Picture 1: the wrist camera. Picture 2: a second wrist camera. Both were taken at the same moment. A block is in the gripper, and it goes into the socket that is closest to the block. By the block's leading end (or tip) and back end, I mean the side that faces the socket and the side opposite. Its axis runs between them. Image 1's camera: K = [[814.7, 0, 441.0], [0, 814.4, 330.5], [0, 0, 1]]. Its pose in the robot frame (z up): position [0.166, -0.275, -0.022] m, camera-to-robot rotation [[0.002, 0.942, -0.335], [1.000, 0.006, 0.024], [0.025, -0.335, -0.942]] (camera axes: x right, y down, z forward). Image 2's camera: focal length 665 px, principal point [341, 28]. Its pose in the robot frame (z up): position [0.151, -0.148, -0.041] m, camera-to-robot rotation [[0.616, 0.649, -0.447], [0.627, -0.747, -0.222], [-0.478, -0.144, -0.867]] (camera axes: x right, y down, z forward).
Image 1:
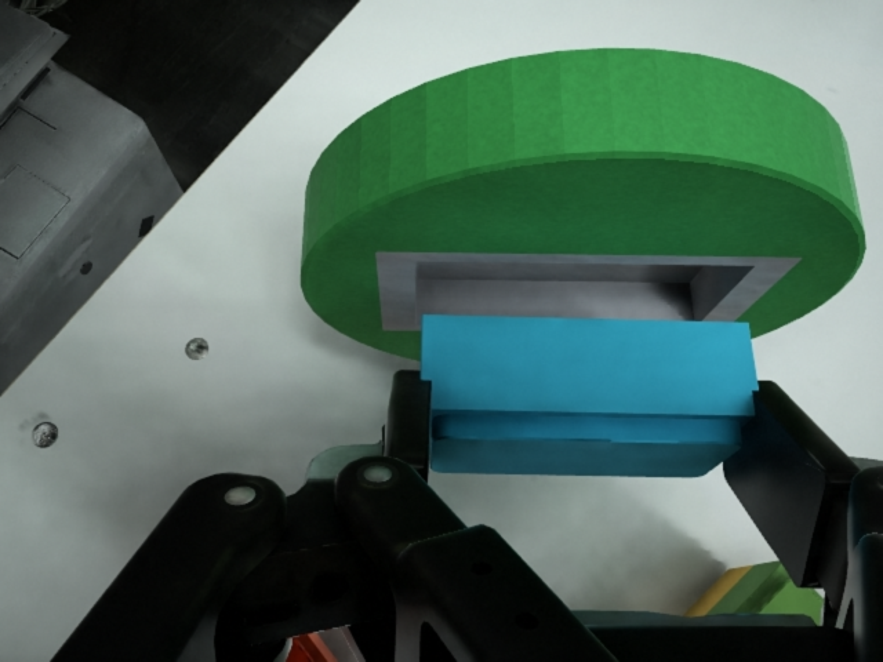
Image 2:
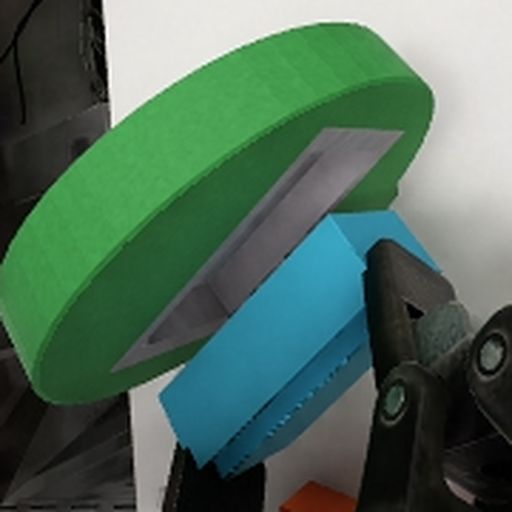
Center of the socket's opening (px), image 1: [569, 297]
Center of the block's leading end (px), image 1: [571, 349]
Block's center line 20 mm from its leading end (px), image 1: [576, 441]
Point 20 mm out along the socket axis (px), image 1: [575, 383]
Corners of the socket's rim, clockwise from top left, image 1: [416, 261], [755, 265], [695, 327], [414, 324]
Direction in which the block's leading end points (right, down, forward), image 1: [0.01, -0.91, 0.41]
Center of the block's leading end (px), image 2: [280, 299]
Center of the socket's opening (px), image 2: [265, 245]
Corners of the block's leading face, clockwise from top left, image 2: [328, 214], [394, 209], [242, 365], [156, 395]
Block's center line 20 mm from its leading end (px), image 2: [325, 373]
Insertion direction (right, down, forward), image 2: [-0.62, -0.65, 0.45]
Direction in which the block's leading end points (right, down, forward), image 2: [-0.57, -0.65, 0.51]
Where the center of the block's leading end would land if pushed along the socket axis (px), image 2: [247, 252]
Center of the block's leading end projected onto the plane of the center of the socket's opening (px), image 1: [567, 286]

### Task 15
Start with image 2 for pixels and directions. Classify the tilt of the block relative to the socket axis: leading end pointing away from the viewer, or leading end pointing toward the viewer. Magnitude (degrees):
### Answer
Away, 3°

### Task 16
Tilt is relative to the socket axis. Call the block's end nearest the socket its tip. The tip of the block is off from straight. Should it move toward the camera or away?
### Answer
toward

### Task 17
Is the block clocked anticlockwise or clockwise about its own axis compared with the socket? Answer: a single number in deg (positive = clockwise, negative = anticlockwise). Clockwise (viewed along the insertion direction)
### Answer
0

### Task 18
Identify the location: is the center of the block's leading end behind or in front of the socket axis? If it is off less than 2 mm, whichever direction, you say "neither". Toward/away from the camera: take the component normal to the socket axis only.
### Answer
In front

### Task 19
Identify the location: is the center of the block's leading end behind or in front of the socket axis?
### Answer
In front

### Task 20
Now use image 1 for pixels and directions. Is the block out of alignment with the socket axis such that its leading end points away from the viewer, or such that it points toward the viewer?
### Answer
Away

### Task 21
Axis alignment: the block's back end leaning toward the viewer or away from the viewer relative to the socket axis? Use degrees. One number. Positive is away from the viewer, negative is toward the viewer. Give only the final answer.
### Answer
-4
